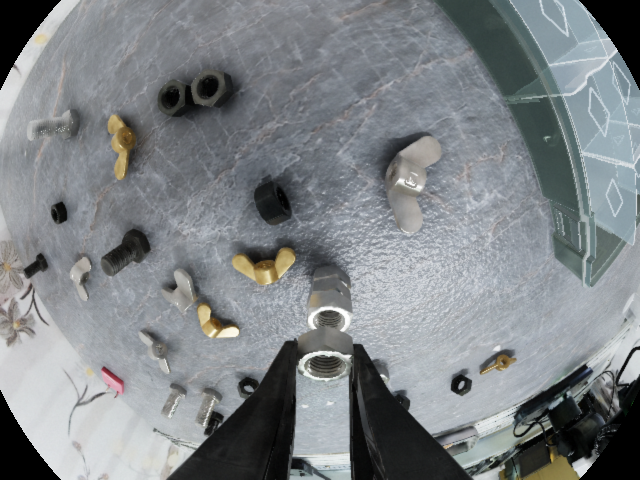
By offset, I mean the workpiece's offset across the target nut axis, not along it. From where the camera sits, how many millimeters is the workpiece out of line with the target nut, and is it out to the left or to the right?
1.3 mm, to the left

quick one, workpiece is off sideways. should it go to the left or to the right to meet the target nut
to the right

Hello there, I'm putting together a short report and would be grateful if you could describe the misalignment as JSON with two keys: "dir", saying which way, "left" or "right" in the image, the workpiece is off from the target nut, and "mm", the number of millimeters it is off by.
{"dir": "left", "mm": 1.3}

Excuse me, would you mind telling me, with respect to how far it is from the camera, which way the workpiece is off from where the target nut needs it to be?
Too near the camera

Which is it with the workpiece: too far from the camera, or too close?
Too close to the camera, 5.0 mm.
